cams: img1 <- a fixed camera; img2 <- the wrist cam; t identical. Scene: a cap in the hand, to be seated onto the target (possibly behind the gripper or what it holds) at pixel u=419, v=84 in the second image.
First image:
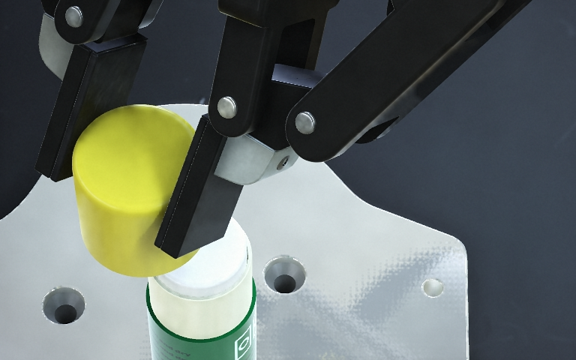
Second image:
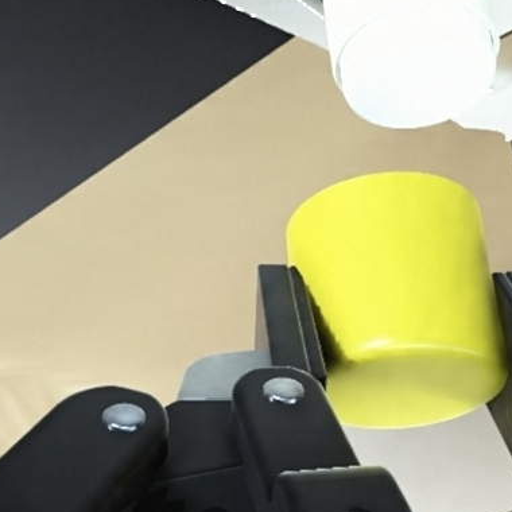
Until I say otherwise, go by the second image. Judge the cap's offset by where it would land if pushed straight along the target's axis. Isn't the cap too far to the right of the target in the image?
No
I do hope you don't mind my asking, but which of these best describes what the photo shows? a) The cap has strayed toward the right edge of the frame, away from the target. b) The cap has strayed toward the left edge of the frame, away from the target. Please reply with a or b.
b
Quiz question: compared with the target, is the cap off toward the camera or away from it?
Away from it
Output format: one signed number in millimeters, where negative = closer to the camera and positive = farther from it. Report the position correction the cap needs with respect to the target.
-9.7
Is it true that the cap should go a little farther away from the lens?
No
